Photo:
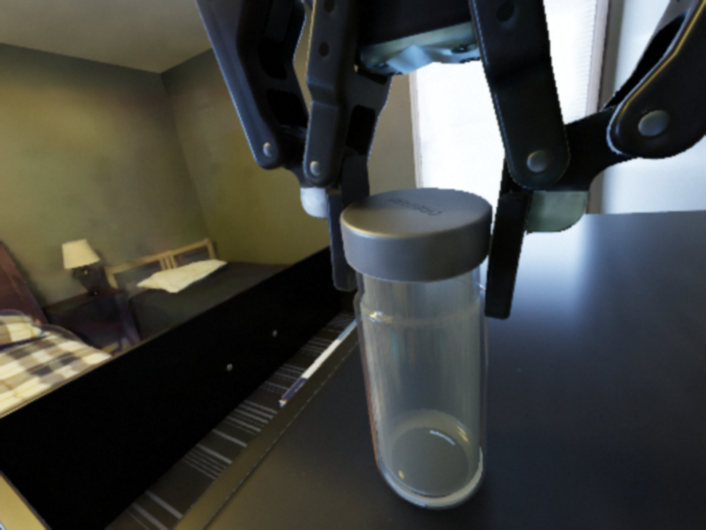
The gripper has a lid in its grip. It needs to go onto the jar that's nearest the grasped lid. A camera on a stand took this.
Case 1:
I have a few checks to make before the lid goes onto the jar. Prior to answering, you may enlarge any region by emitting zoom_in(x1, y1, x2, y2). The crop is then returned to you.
zoom_in(320, 180, 540, 400)
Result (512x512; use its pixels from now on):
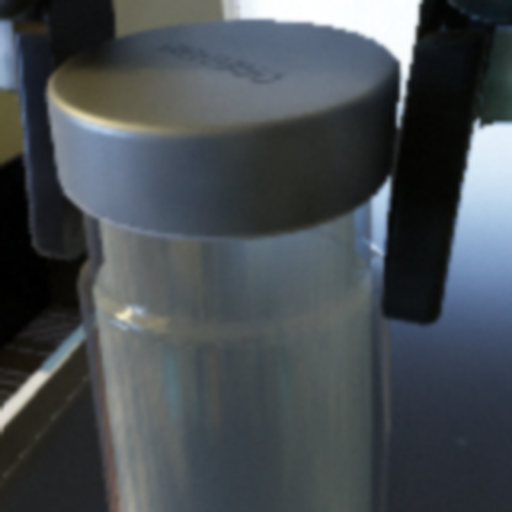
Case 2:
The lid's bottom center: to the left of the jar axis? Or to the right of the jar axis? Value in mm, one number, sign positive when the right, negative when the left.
0
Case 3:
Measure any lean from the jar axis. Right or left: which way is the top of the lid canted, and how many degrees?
Right, 2 degrees
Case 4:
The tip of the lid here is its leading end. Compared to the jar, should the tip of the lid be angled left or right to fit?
Right.
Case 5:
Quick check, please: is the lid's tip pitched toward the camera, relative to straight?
No
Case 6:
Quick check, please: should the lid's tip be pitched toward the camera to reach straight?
Yes
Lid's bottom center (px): x=217, y=157
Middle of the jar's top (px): x=224, y=254
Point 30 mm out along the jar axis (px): x=209, y=46
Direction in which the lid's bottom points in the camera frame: [0.12, 0.88, 0.46]
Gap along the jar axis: 15 mm
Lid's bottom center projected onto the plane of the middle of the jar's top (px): x=224, y=253
